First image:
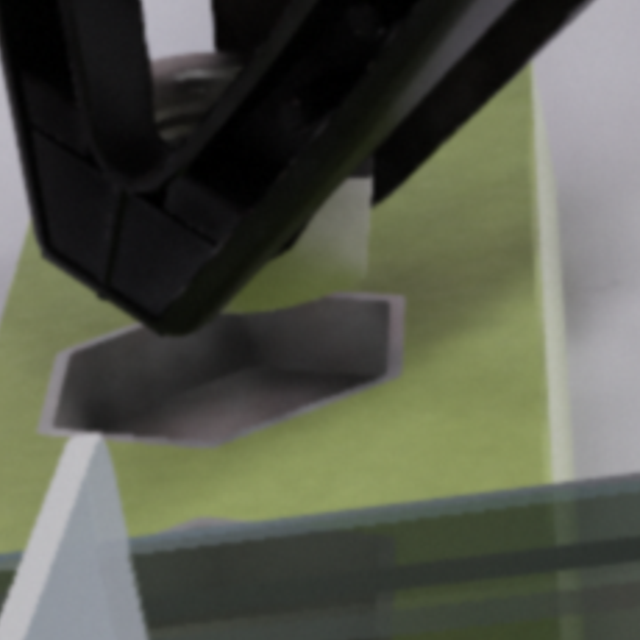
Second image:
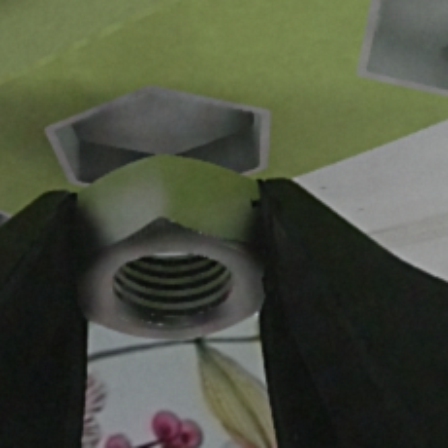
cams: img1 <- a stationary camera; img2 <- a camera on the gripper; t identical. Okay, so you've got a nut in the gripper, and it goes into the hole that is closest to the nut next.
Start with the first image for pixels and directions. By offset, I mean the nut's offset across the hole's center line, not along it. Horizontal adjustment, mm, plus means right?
-2.1 mm
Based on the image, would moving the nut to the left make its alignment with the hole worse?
No
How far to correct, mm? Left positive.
2.1 mm
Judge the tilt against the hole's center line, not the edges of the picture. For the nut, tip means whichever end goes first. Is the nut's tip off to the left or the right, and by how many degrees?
The left, 13°
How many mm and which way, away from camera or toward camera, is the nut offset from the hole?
2.3 mm toward the camera.
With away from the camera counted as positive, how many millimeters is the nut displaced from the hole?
-2.3 mm
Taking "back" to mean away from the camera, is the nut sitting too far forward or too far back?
too far forward
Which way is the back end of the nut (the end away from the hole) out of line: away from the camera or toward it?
Toward it
